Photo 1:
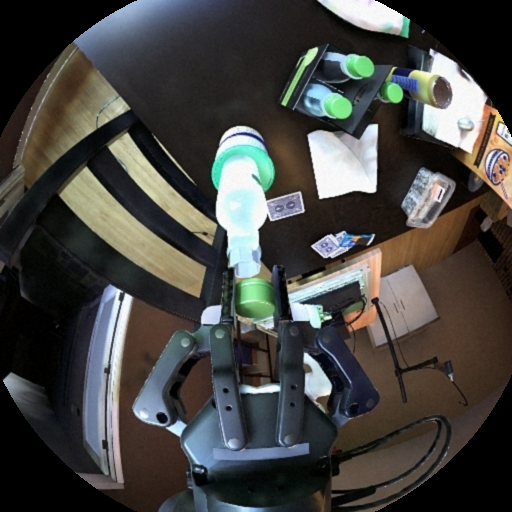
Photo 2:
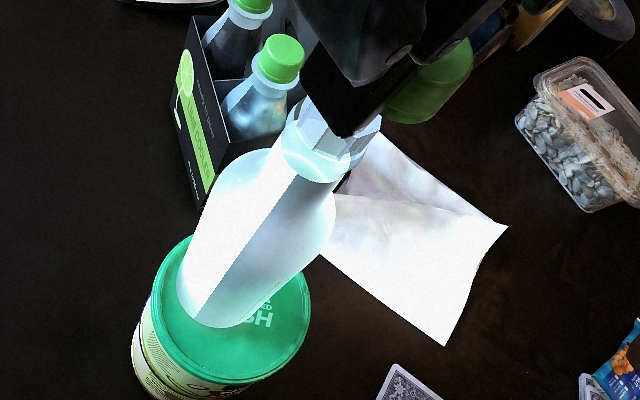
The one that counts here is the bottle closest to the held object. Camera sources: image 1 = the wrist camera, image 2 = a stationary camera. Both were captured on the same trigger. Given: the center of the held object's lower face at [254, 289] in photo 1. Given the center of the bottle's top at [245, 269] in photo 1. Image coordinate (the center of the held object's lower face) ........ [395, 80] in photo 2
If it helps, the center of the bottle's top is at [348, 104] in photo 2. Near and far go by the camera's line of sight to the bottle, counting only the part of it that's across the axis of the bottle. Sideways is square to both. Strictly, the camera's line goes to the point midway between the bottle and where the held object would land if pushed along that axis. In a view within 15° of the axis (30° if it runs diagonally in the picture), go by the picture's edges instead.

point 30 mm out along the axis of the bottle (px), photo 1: [248, 308]
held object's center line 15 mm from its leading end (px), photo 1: [254, 309]
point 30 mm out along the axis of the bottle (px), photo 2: [403, 26]
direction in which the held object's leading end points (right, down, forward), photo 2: [-0.33, 0.43, 0.84]
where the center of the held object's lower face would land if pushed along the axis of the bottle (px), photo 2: [370, 111]
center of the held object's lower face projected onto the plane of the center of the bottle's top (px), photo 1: [252, 272]
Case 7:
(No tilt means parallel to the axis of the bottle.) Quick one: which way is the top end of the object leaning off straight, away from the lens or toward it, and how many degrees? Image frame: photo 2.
Toward the lens, 3°
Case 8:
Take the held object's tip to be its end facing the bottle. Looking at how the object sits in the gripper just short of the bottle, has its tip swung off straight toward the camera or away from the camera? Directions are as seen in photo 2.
Its tip has swung 3° away from the camera.
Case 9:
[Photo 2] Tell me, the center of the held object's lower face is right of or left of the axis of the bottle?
right
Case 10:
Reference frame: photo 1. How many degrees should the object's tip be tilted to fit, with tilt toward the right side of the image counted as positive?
-3°
